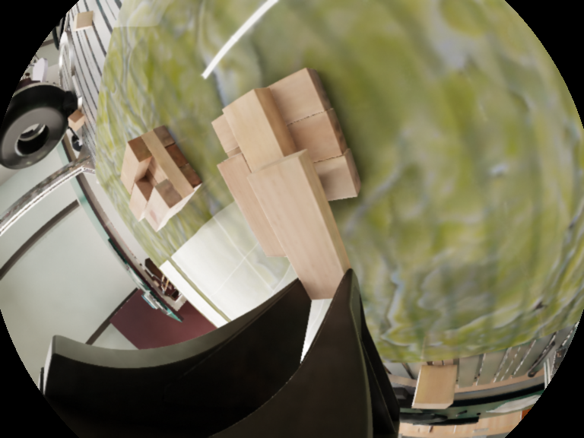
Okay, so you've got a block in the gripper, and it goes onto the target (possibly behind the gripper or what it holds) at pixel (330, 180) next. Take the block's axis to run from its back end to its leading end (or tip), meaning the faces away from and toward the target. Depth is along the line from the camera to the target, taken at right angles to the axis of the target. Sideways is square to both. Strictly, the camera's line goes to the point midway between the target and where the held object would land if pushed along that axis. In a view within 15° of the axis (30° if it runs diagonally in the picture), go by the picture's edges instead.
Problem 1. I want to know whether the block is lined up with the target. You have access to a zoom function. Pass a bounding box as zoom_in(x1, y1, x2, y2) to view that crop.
zoom_in(200, 120, 380, 300)
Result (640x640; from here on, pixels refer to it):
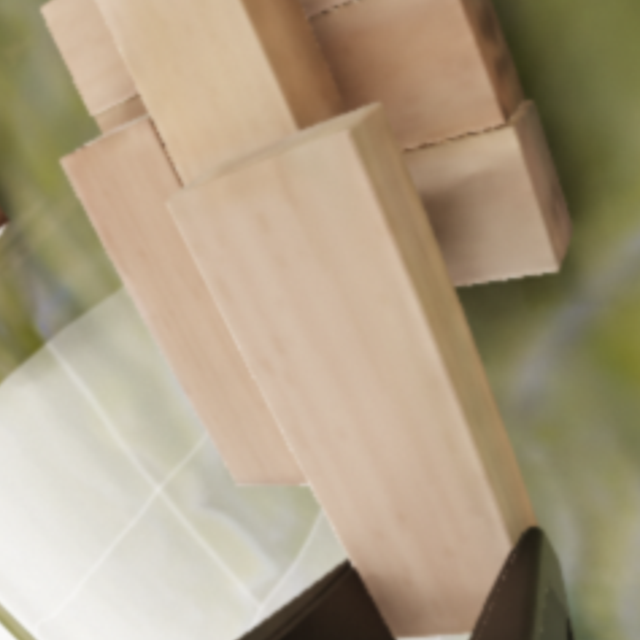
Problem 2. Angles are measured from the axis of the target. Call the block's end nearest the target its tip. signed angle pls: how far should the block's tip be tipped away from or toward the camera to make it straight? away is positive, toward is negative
-8.6°
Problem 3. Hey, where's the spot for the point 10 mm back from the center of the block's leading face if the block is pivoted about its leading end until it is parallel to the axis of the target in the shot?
(374, 425)
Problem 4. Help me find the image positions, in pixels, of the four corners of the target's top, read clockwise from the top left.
(366, 159), (516, 123), (562, 273), (419, 294)
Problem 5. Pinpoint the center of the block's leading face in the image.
(401, 381)
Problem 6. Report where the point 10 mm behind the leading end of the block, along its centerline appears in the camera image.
(385, 422)
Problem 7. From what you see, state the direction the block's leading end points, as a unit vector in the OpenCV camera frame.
[0.29, -0.50, 0.82]
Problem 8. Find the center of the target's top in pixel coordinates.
(464, 215)
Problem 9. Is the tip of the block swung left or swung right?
It's swung left.
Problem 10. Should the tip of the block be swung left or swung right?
It should be swung right.
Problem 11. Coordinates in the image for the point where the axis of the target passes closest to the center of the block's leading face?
(411, 293)
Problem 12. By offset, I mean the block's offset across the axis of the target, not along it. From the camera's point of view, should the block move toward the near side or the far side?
Toward the near side.
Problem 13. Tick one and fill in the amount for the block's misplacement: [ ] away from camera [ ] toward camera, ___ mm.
Away from camera, 14 mm
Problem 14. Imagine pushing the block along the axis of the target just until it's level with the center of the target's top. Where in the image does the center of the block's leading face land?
(453, 294)
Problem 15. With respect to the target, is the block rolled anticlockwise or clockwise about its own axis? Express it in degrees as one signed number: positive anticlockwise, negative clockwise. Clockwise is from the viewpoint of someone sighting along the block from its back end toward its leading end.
1.8
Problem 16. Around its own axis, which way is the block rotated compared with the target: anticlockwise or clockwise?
Anticlockwise
